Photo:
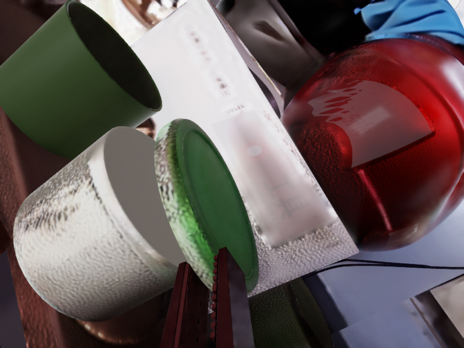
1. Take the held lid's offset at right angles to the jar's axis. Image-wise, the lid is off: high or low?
Low
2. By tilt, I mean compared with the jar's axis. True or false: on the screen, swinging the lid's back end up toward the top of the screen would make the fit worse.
False
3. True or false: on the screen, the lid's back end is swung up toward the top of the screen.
False
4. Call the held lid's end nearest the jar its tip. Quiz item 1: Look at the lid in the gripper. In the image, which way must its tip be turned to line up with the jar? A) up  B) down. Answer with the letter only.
B
